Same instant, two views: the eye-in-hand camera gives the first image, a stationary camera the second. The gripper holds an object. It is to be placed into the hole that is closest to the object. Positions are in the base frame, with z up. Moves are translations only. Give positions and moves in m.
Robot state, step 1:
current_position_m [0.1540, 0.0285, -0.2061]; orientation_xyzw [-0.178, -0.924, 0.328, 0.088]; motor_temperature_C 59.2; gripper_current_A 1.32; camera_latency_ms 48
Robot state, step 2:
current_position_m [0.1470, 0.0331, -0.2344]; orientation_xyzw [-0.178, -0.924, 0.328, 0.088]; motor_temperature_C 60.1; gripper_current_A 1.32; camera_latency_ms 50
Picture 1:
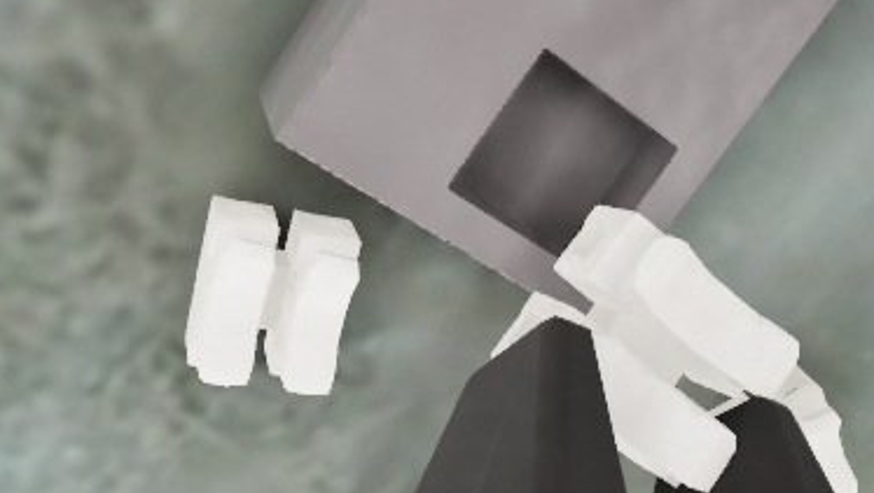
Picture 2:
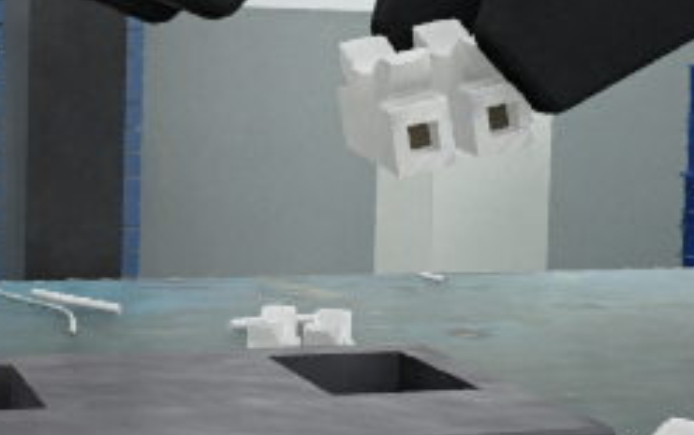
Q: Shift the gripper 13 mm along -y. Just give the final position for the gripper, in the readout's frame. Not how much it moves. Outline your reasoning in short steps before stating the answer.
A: Now at [0.1470, 0.0331, -0.2344]
Move by [0.0000, -0.0130, 0.0000]
x: 0.1470 + 0.0000 = 0.1470
y: 0.0331 - 0.0130 = 0.0201
z: -0.2344 + 0.0000 = -0.2344
So: [0.1470, 0.0201, -0.2344]

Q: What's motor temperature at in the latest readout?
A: 60.1 C

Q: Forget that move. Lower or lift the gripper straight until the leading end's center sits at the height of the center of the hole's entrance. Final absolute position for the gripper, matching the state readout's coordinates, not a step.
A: [0.1470, 0.0331, -0.2615]

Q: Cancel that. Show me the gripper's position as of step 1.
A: [0.1540, 0.0285, -0.2061]
